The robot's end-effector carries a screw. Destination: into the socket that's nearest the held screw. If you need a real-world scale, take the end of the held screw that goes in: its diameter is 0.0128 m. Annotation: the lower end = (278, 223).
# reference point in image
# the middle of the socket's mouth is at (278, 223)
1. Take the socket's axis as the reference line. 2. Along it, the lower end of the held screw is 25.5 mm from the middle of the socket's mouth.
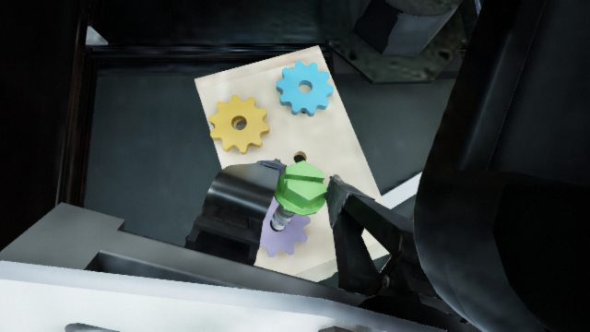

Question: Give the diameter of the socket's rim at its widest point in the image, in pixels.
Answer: 17 px

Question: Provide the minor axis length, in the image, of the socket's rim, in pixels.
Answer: 16 px

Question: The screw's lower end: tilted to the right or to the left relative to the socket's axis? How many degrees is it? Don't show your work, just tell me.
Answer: Left, 15.1°

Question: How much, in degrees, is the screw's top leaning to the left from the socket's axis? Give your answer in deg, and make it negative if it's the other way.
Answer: -15.1

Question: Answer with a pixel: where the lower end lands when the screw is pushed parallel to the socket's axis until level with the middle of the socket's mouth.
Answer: (278, 224)

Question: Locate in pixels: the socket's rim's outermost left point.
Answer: (269, 223)

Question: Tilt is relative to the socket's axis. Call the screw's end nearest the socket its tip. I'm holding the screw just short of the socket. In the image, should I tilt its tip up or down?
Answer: Up

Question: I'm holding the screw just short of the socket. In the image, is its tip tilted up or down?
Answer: Down

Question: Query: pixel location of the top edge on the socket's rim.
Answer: (278, 215)
